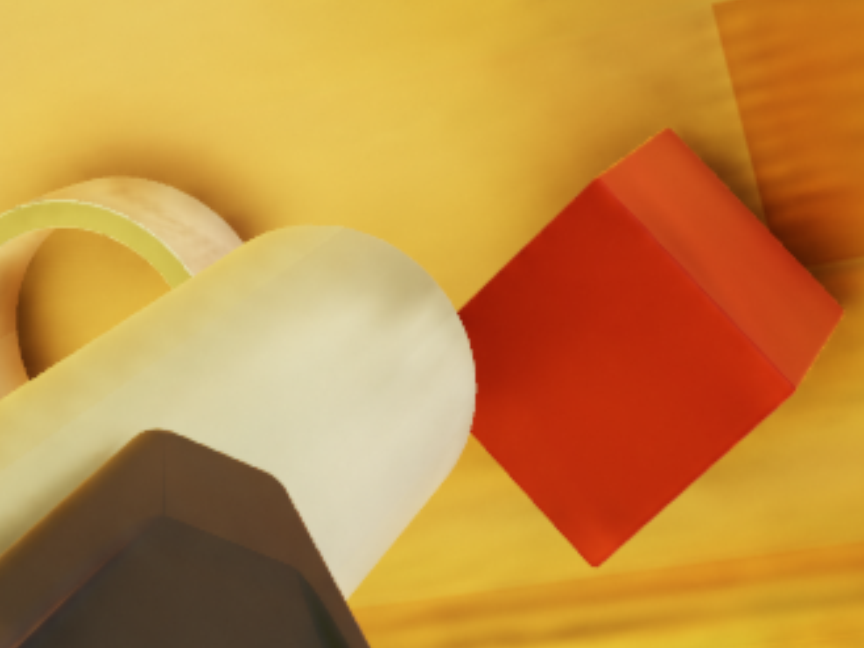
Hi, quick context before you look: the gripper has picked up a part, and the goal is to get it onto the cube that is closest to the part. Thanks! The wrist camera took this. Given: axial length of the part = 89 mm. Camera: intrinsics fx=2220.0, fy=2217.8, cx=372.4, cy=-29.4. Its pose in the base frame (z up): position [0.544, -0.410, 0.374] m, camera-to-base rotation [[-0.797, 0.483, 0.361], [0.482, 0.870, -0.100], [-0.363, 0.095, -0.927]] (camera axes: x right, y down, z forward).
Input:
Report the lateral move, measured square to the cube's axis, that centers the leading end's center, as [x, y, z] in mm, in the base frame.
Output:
[-15.0, 13.5, 0.0]
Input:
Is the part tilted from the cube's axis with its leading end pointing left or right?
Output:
Left
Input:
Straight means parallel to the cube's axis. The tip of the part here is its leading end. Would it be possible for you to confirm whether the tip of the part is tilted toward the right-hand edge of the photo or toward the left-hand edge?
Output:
It is tilted toward the left-hand edge.
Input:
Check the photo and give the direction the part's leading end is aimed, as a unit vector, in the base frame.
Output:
[0.06, -0.05, -1.00]
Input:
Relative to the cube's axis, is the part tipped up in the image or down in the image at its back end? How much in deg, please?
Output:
1 degree down
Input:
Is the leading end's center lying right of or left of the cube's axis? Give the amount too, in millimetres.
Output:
19.8 mm left
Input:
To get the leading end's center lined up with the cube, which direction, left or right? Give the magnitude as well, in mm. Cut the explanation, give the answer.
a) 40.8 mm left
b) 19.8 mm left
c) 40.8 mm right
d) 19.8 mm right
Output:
d
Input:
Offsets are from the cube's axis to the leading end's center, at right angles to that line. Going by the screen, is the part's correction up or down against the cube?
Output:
The correction is down on the screen.
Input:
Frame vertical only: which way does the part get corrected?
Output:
Toward the bottom
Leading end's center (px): (328, 373)
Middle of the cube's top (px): (594, 376)
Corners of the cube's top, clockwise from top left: (402, 362), (594, 174), (799, 392), (593, 574)
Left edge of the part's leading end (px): (184, 361)
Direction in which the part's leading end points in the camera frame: [0.29, -0.11, 0.95]
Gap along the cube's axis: 20.6 mm
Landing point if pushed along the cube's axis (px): (406, 320)
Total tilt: 4 degrees
